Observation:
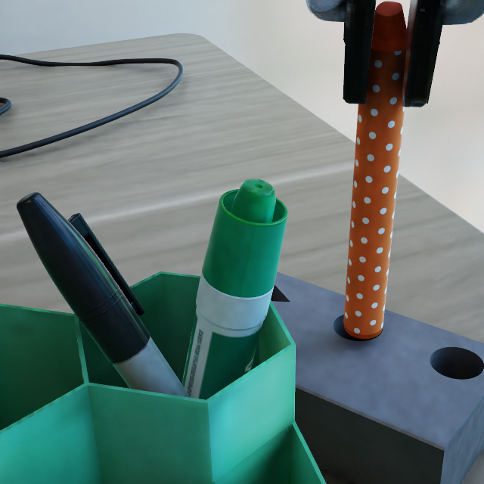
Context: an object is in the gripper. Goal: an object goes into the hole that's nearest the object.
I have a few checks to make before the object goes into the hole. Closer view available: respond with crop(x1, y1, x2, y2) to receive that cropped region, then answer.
crop(240, 180, 450, 390)
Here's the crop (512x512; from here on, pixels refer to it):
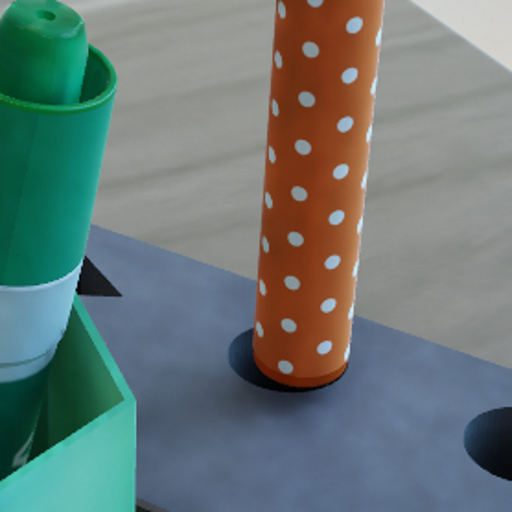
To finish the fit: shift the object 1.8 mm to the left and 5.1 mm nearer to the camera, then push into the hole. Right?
Not yet. That move goes the wrong way. Swing the object's upper end 4° further from the camera, pivoting on its bottom. Move the object 1.8 mm to the left and 5.1 mm further from the camera. Then slide it straight in.
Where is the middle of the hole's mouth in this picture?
[287, 357]
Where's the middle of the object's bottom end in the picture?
[300, 359]
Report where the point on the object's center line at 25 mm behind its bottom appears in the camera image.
[311, 222]
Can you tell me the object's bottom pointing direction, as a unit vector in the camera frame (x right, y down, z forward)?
[0.01, 0.84, 0.54]
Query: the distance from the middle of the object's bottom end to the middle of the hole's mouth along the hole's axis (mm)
3.2 mm
